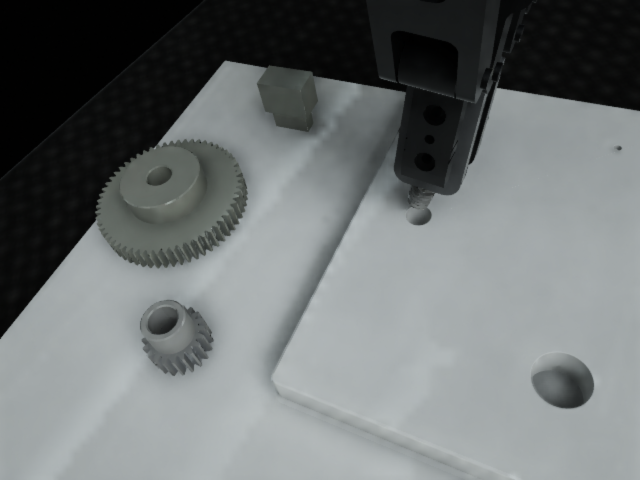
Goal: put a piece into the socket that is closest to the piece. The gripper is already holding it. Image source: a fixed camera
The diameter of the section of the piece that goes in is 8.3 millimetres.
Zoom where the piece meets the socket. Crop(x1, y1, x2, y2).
crop(360, 170, 460, 270)
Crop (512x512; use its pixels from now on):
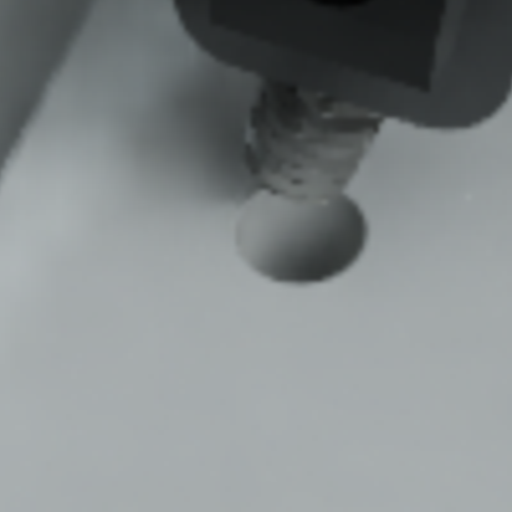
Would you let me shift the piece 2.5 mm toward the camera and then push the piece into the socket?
Not yet. Tilt the piece's top 22° left and 7° toward the camera, pivoting on its lower end. Then make that move, and push it straight in.
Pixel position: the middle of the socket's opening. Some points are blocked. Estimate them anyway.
(300, 230)
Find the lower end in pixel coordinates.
(291, 164)
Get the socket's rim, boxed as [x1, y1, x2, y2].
[236, 181, 364, 281]
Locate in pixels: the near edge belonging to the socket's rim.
(301, 281)
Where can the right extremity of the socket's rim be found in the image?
(365, 228)
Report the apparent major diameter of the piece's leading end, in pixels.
120 px
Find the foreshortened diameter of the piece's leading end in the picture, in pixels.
76 px
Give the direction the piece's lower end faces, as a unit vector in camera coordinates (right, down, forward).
[-0.24, 0.64, 0.73]
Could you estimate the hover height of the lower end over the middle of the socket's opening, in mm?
4.4 mm
